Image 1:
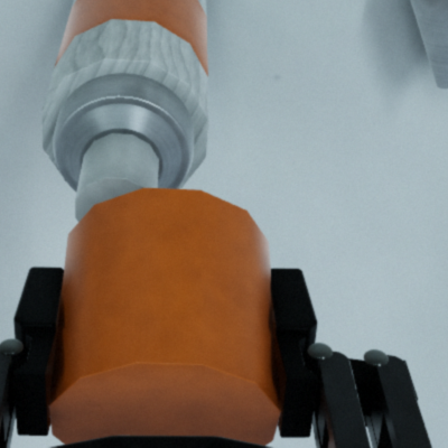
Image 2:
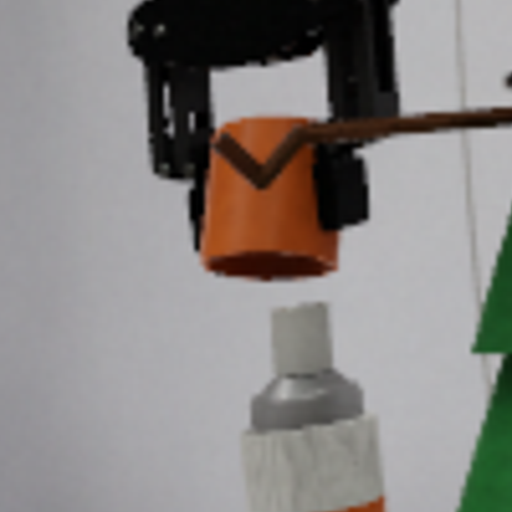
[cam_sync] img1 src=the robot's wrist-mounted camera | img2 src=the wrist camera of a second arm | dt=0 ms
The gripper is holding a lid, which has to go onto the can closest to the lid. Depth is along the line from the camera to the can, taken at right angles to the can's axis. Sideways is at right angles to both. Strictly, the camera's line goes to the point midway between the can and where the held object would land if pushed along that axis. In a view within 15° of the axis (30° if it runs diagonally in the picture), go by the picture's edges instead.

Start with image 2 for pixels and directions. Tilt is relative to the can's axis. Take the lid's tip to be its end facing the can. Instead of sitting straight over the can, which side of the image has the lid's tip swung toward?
Left
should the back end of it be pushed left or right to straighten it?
left
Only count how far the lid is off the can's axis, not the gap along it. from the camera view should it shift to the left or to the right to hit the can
to the right
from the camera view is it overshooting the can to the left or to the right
to the left
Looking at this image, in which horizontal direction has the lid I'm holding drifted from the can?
To the left.
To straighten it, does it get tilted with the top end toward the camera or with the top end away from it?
Top toward
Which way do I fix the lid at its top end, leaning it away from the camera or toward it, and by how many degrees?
Toward the camera, 12°
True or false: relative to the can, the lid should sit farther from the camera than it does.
False
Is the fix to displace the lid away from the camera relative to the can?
No
